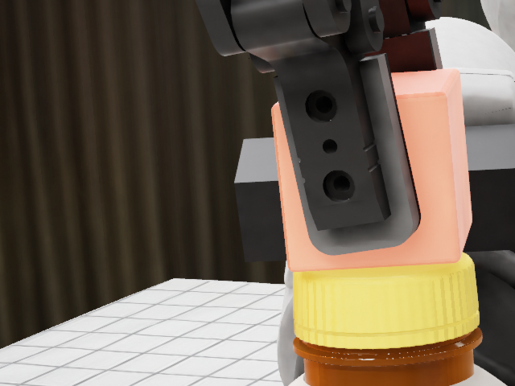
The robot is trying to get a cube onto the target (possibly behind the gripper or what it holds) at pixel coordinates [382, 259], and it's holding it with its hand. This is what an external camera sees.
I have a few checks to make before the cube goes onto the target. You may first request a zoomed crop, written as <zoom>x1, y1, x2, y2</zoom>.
<zoom>215, 86, 515, 386</zoom>
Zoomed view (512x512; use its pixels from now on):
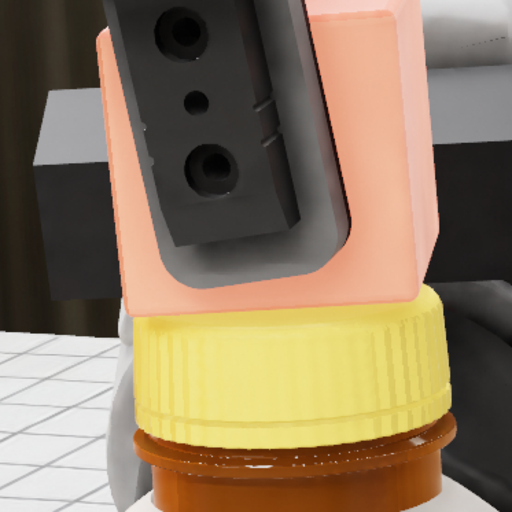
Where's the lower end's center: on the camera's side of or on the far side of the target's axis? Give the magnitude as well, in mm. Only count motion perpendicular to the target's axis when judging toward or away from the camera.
Far side, 1 mm
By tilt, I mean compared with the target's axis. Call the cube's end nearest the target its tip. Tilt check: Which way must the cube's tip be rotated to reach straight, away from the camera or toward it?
The tip must be rotated 3° toward the camera.
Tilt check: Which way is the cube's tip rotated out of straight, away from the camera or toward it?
The tip is rotated 3° away from the camera.
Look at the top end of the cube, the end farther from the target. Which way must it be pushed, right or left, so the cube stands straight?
Right
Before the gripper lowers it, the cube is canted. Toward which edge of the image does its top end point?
Left
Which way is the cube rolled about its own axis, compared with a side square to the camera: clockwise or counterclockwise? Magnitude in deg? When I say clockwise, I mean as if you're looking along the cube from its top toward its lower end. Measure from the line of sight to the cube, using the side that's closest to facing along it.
Clockwise, 8°
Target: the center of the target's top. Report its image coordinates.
(286, 296)
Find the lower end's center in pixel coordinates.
(287, 277)
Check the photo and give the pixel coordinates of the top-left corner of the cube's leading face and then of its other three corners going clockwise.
(169, 252), (441, 236), (419, 304), (123, 320)
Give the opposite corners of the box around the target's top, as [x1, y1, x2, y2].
[136, 268, 436, 327]
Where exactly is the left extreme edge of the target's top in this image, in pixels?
(134, 305)
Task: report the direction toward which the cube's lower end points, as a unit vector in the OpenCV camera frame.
[0.11, 0.98, 0.19]
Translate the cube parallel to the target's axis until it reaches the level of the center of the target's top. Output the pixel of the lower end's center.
(288, 295)
